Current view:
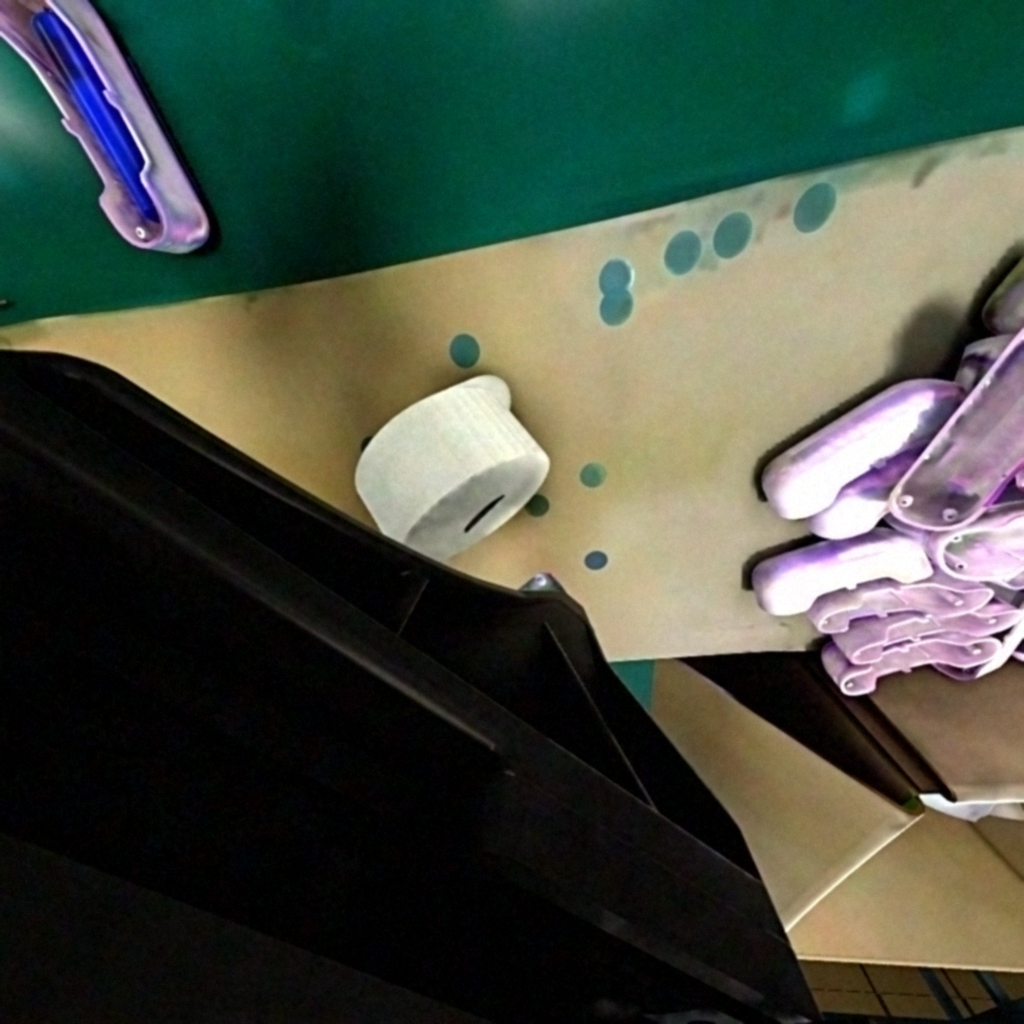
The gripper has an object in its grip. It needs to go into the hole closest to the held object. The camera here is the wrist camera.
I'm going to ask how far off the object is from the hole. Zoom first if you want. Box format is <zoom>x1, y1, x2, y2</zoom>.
<zoom>410, 450, 590, 630</zoom>
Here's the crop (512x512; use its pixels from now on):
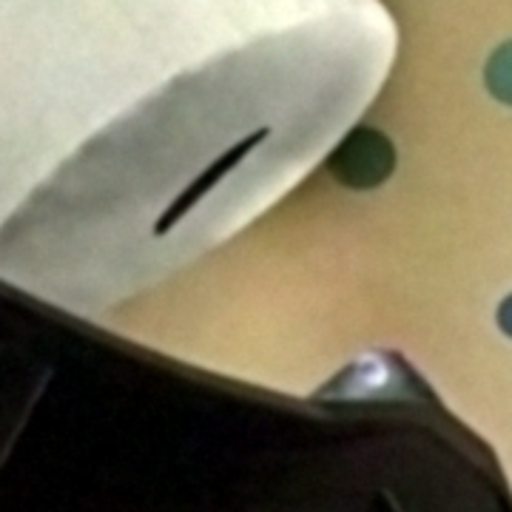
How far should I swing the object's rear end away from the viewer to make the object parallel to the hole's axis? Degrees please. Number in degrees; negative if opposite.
-1
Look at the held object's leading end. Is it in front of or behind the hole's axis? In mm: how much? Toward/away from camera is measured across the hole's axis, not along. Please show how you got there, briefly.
Leading end at (334, 374), hole at (202, 185)
Gap along the axis ≈ 32.9 mm
Pushed straight in, it lands at (203, 192)
Its miss has a component of 7.4 px away from the viewer
Scale that way ≈ 2.0 px/mm
Offset = 7.4 / 2.0 = 3.7 mm
=> behind, 3.7 mm
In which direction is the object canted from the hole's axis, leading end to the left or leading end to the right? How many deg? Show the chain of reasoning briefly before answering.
Leading end at (334, 374)
10 mm back along its center line: (378, 434)
If it were straight, that would be at (378, 434)
The difference has a component of 0.4 px to the right
At about 7.28 px/mm, that's 0.4 / 7.28 = 0.1 mm
Its rear end leans asin(0.1 / 10) = 1° that way, so its leading end points to the left
=> left, 1°
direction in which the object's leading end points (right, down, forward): [-0.59, -0.77, 0.23]
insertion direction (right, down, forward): [-0.58, -0.77, 0.25]
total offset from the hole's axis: 3.7 mm
